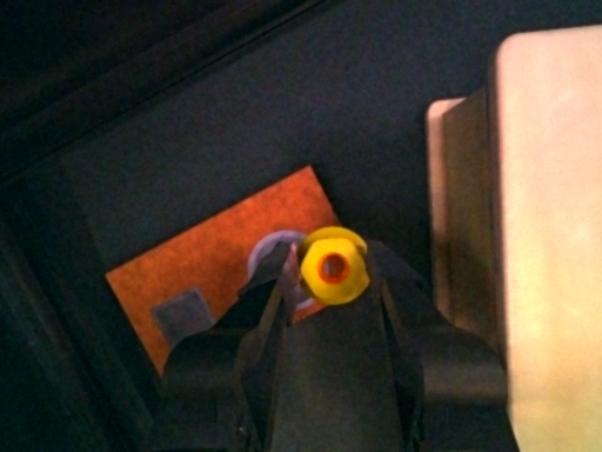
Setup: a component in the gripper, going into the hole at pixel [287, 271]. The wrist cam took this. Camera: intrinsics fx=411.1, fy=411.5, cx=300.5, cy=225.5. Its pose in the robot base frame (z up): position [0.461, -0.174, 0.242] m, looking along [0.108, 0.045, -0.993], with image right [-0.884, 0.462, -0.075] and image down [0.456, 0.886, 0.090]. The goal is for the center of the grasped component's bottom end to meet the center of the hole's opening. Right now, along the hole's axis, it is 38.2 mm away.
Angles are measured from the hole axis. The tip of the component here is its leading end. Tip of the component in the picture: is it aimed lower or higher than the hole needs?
lower

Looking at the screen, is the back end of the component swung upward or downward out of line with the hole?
upward

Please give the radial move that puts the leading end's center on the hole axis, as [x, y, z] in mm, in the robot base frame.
[26.8, -1.8, 0.0]

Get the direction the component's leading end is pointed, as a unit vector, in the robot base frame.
[0.02, 0.08, -1.00]

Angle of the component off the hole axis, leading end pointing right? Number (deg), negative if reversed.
1

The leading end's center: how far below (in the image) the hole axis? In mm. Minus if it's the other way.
-11
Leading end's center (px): (333, 265)
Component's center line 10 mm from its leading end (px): (332, 267)
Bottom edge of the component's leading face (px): (333, 303)
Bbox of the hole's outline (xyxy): [253, 236, 322, 305]
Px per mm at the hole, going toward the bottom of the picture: 1.8
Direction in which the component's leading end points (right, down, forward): [0.10, -0.01, 1.00]
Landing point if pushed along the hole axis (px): (333, 252)
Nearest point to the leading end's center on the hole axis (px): (279, 287)
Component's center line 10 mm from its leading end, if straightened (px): (333, 269)
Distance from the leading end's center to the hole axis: 27 mm
